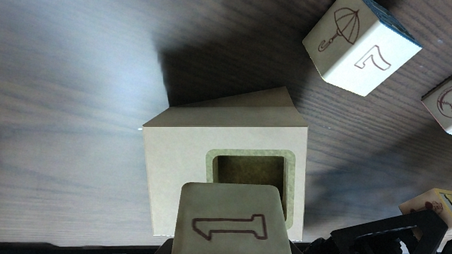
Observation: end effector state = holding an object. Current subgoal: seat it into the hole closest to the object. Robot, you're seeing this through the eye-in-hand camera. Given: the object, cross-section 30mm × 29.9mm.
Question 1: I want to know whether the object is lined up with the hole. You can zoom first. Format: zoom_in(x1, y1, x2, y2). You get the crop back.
zoom_in(140, 24, 370, 254)
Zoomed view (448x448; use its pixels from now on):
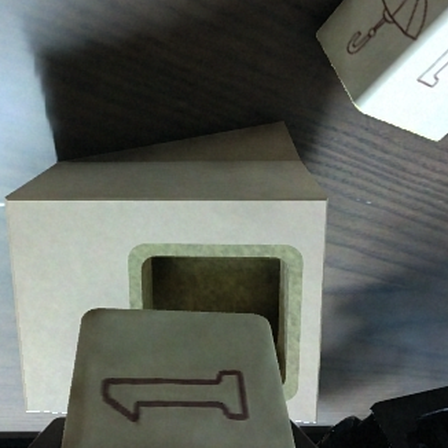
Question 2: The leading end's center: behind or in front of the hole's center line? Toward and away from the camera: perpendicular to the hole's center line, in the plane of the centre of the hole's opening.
In front
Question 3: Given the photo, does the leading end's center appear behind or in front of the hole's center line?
In front
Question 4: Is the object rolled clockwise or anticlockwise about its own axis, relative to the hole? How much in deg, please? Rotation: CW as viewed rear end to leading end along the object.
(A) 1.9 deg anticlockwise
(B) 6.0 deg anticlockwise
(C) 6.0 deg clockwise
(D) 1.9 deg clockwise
C
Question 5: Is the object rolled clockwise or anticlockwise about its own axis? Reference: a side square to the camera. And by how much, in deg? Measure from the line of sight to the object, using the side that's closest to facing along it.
4.5 deg clockwise
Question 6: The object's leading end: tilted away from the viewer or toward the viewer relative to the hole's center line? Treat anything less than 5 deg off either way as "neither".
Toward
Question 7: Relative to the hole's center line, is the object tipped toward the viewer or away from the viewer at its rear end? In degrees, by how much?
20.5 deg away
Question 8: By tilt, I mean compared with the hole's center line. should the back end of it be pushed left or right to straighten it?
left
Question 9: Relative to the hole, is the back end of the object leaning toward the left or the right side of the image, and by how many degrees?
Toward the right side, 6.9 degrees
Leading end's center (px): (170, 371)
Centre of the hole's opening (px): (214, 324)
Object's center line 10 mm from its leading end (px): (171, 424)
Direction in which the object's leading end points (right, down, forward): [-0.01, -0.58, 0.81]
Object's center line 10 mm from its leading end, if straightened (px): (165, 406)
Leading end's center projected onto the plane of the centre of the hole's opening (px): (182, 297)
